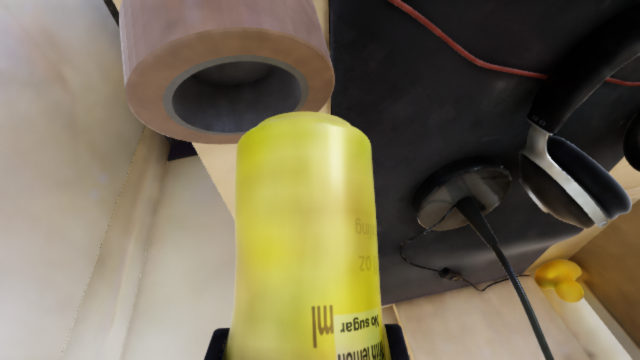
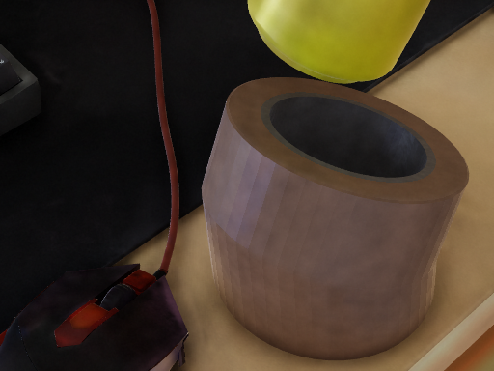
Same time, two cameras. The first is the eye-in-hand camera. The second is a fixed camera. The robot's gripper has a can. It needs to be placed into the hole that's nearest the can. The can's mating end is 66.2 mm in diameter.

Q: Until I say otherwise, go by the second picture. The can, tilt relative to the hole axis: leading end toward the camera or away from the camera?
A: Away
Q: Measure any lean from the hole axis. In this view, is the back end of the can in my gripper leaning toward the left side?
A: No
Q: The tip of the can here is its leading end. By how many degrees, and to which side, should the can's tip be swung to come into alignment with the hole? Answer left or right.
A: 10 degrees, right
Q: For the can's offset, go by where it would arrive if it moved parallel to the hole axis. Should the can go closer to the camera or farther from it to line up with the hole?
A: Closer
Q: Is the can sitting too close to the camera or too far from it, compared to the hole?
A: Too far
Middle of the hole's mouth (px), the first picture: (241, 103)
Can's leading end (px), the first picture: (304, 135)
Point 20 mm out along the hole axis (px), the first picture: (248, 137)
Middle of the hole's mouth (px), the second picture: (348, 134)
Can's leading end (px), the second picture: (312, 45)
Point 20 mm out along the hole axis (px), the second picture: (363, 91)
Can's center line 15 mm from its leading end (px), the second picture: (328, 15)
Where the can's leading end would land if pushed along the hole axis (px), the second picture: (293, 103)
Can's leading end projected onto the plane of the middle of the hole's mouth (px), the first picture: (293, 89)
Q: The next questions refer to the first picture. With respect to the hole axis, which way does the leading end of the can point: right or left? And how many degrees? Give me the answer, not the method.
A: 13 degrees right
